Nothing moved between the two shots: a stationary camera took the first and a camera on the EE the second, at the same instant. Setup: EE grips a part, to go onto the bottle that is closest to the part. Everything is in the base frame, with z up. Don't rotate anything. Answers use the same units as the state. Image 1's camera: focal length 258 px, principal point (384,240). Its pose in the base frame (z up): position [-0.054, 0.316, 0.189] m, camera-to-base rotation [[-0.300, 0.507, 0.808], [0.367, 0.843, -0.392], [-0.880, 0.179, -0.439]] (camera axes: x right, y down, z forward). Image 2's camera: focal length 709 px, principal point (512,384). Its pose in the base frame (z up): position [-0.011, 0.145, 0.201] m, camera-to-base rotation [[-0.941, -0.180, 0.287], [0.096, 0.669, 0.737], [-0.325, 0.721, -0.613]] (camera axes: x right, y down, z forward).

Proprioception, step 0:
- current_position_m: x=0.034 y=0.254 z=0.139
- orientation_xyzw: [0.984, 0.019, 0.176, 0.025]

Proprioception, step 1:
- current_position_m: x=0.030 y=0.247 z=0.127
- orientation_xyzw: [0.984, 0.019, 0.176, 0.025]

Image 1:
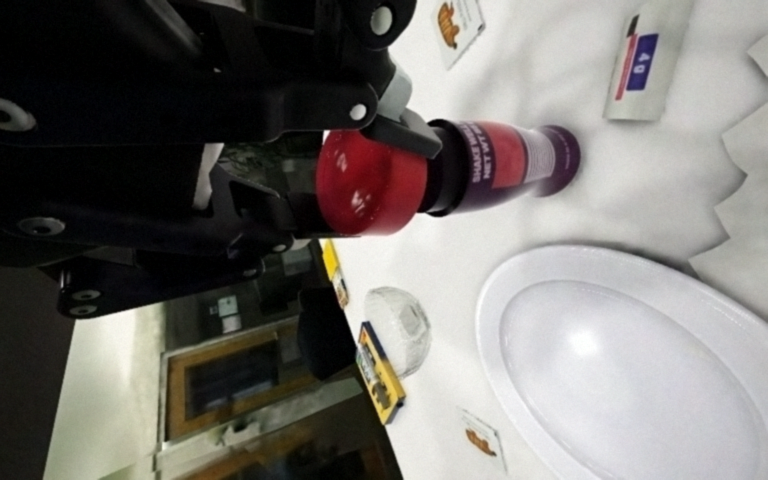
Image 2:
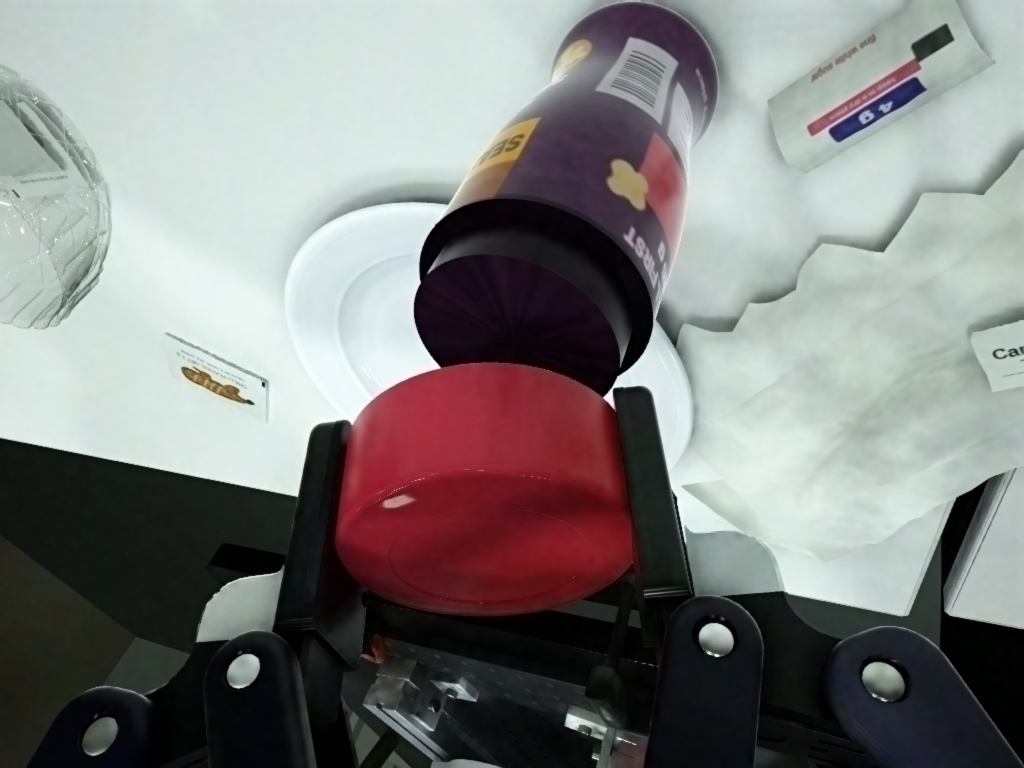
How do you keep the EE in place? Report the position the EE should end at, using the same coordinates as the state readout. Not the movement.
x=0.030 y=0.247 z=0.127

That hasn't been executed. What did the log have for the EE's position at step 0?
x=0.034 y=0.254 z=0.139

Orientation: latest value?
[0.984, 0.019, 0.176, 0.025]

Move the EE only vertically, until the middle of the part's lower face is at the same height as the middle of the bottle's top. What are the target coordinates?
x=0.030 y=0.247 z=0.104
